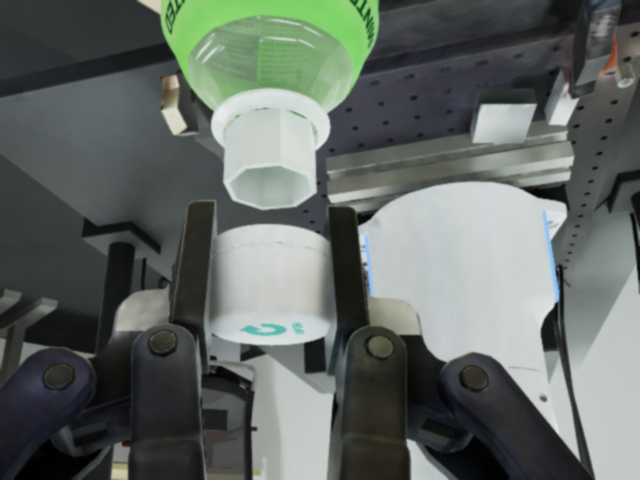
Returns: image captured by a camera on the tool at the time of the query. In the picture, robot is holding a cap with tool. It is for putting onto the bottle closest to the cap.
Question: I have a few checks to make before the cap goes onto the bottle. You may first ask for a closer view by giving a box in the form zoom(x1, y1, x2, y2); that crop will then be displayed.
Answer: zoom(150, 90, 400, 340)
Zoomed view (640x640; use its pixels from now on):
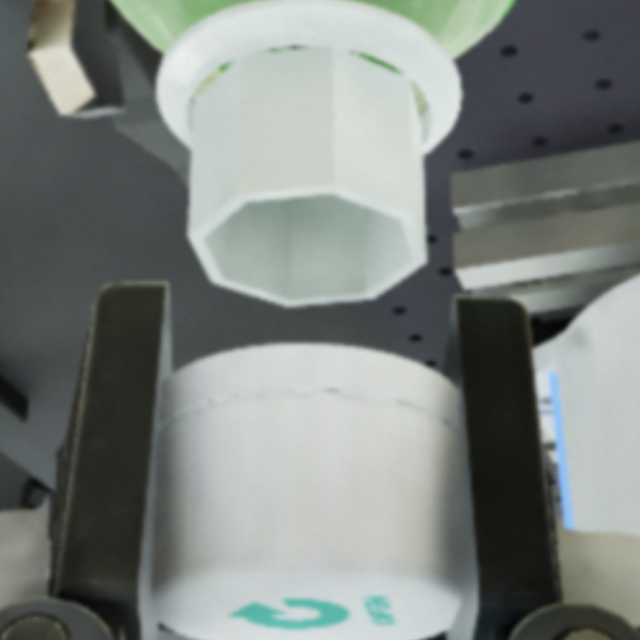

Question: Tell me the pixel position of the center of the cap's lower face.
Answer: x=310, y=406

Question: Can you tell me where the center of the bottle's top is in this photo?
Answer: x=308, y=250

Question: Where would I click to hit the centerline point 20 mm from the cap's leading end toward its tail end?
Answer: x=308, y=608

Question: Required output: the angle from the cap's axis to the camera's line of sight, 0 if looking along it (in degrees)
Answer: 66.4°

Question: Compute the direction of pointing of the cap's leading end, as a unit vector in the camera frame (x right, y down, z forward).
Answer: [-0.02, -0.91, 0.41]

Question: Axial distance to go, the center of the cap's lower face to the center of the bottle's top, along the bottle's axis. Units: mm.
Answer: 19 mm

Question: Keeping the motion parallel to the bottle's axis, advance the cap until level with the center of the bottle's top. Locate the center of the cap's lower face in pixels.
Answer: x=310, y=238

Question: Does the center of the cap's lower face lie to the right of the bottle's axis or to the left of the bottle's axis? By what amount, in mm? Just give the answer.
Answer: 0 mm

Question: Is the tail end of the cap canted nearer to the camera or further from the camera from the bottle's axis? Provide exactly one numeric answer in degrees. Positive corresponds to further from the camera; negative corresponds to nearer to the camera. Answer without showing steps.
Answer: 1.1

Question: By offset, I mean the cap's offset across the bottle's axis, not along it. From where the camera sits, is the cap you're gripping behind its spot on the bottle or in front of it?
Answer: In front

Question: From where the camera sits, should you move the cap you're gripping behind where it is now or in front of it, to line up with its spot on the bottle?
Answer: Behind
